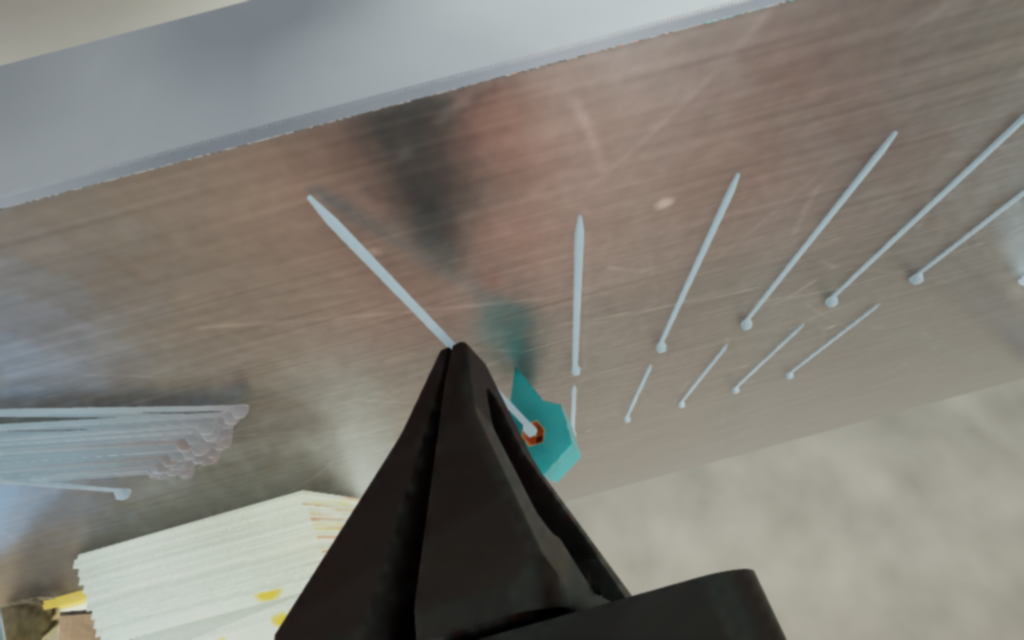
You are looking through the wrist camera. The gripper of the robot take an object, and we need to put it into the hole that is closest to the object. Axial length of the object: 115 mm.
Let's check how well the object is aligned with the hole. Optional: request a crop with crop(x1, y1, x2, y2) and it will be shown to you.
crop(470, 390, 570, 490)
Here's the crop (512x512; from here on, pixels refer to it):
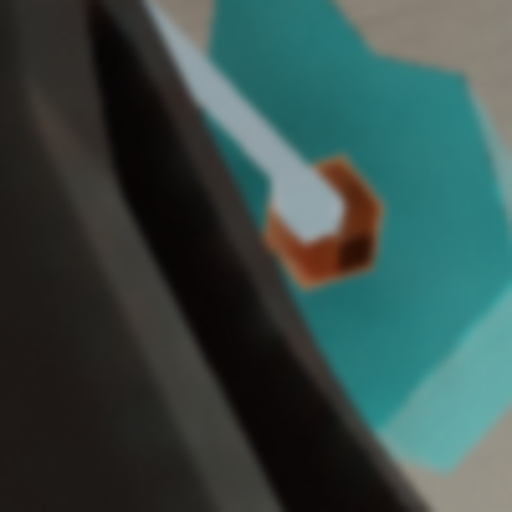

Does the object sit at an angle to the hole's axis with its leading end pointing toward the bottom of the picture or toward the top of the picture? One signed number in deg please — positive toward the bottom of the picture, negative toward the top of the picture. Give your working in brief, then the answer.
Leading end at (322, 219)
10 mm back along its center line: (268, 163)
If it were straight, that would be at (295, 193)
The difference has a component of 32.3 px toward the top of the picture
At about 14.48 px/mm, that's 32.3 / 14.48 = 2.2 mm
Its back end leans asin(2.2 / 10) = 13° that way, so its leading end points toward the bottom of the picture
Final answer: 13

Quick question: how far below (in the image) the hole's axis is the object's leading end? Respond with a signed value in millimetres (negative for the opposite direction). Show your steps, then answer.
Leading end at (322, 219), hole at (323, 222)
Gap along the axis ≈ 13.2 mm
Pushed straight in, it lands at (354, 250)
Its miss has a component of 30.2 px toward the bottom of the picture
Scale that way ≈ 12.99 px/mm
Offset = 30.2 / 12.99 = 2.3 mm
Final answer: 2.3

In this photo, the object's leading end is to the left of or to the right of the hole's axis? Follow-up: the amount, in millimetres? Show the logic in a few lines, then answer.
Leading end at (322, 219), hole at (323, 222)
Gap along the axis ≈ 13.2 mm
Pushed straight in, it lands at (354, 250)
Its miss has a component of 30.7 px to the right
Scale that way ≈ 12.61 px/mm
Offset = 30.7 / 12.61 = 2.4 mm
Final answer: right, 2.4 mm

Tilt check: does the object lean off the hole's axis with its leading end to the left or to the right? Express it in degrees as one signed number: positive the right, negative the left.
12

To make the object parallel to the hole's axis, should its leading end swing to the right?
no

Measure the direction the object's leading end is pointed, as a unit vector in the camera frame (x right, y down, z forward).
[0.41, 0.57, 0.71]

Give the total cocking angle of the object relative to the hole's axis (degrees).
18 degrees
